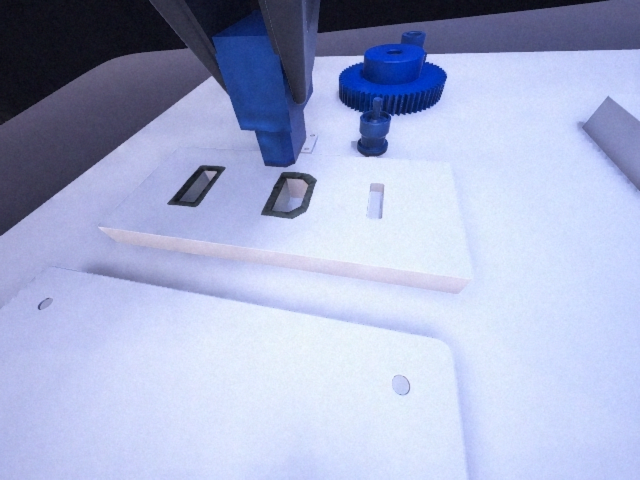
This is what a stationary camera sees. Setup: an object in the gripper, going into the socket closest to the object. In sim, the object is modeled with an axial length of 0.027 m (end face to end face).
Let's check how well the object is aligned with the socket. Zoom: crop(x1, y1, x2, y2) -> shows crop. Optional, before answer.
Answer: crop(130, 0, 460, 330)
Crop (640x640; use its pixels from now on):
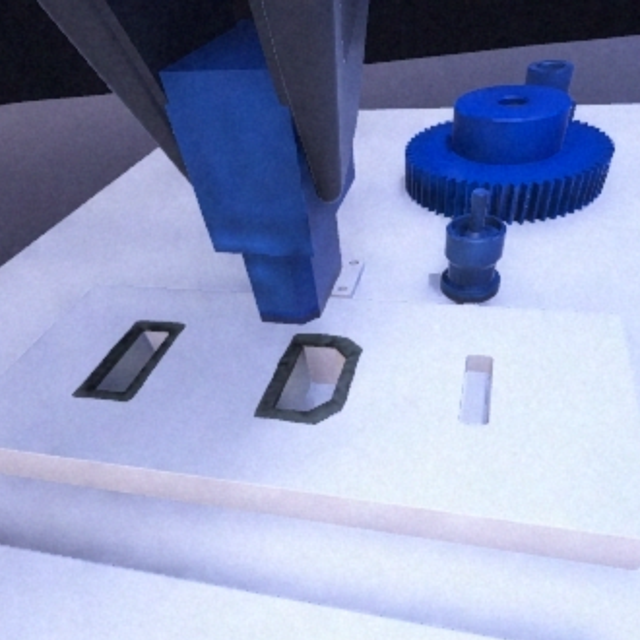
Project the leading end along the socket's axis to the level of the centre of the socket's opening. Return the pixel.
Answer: (324, 381)
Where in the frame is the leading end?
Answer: (306, 289)
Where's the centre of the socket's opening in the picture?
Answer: (313, 374)
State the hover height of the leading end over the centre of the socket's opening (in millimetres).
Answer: 17.9
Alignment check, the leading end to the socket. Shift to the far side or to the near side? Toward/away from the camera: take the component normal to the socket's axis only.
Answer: Far side
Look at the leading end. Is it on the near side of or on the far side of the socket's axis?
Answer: Near side
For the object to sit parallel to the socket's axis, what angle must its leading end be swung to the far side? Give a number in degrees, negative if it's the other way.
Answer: -0.9
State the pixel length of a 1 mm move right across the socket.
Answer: 5.6
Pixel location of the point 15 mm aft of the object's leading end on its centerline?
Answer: (284, 174)
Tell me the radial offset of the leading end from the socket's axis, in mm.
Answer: 3.0
